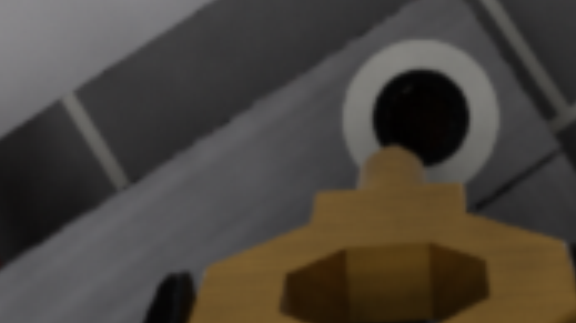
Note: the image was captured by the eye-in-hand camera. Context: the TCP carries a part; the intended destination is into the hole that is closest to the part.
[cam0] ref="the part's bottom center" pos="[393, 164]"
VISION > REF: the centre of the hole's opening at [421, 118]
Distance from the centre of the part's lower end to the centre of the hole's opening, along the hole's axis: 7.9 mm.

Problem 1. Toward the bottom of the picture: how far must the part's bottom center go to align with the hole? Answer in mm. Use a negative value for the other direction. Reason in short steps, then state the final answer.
Bottom at [393, 164], hole at [421, 118]
Gap along the axis ≈ 7.9 mm
Pushed straight in, it lands at [392, 166]
Its miss has a component of 48.2 px toward the bottom of the picture
Scale that way ≈ 10.62 px/mm
Offset = 48.2 / 10.62 = 4.5 mm
=> -4.5

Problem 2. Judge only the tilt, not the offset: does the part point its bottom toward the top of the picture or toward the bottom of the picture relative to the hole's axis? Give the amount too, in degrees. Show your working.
Bottom at [393, 164]
30 mm back along its center line: [388, 310]
If it were straight, that would be at [396, 157]
The difference has a component of 154.2 px toward the bottom of the picture
At about 14.68 px/mm, that's 154.2 / 14.68 = 10.5 mm
Its upper end leans asin(10.5 / 30) = 20° that way, so its bottom points toward the top of the picture
=> up, 20 deg

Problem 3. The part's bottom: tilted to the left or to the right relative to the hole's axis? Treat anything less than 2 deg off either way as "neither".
neither

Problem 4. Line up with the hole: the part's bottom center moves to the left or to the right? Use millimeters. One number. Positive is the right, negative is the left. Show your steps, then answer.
Bottom at [393, 164], hole at [421, 118]
Gap along the axis ≈ 7.9 mm
Pushed straight in, it lands at [392, 166]
Its miss has a component of 27.8 px to the left
Scale that way ≈ 10.46 px/mm
Offset = 27.8 / 10.46 = 2.7 mm
=> 2.7

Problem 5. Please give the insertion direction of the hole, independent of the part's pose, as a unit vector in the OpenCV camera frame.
[-0.08, 0.21, 0.97]

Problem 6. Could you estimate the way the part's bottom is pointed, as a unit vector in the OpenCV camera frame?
[-0.07, -0.14, 0.99]

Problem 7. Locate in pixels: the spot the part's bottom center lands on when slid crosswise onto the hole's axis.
[423, 113]
